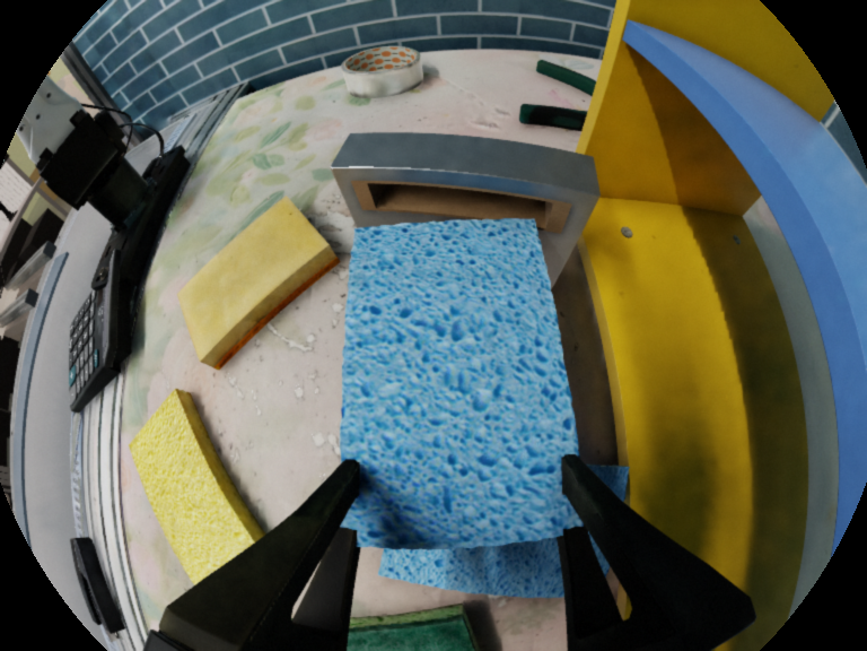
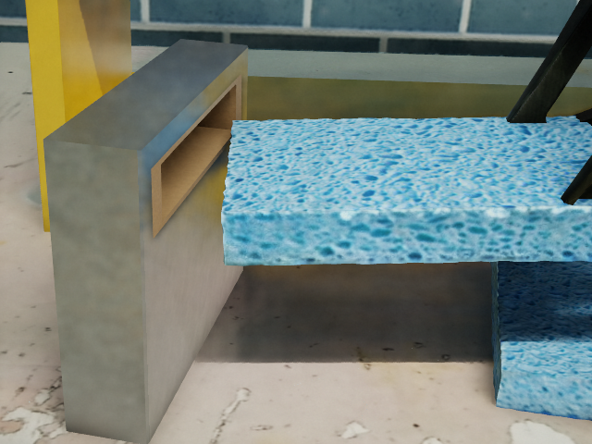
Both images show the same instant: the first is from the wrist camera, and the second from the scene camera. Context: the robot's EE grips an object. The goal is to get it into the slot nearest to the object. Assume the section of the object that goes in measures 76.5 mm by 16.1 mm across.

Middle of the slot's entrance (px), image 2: (203, 144)
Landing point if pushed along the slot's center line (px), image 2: (199, 181)
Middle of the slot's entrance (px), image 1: (458, 202)
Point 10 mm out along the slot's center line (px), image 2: (235, 148)
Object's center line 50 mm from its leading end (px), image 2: (391, 182)
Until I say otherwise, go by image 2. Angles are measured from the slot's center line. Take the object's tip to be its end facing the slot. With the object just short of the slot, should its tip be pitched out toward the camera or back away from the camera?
Back away from the camera
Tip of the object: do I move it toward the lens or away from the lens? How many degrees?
Away from the lens, 12°
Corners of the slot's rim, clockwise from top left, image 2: (236, 83), (235, 130), (162, 222), (160, 163)
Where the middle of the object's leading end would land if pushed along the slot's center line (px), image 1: (448, 216)
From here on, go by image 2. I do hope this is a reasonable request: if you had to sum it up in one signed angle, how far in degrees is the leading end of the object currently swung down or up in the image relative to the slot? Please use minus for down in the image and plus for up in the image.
-7°
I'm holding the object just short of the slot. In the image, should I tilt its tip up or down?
Up
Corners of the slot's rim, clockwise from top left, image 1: (367, 182), (554, 203), (545, 228), (375, 208)
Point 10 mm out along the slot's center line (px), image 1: (454, 220)
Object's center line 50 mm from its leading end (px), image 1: (452, 341)
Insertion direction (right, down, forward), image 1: [0.19, -0.92, 0.33]
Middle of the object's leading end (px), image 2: (226, 184)
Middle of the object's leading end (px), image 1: (444, 231)
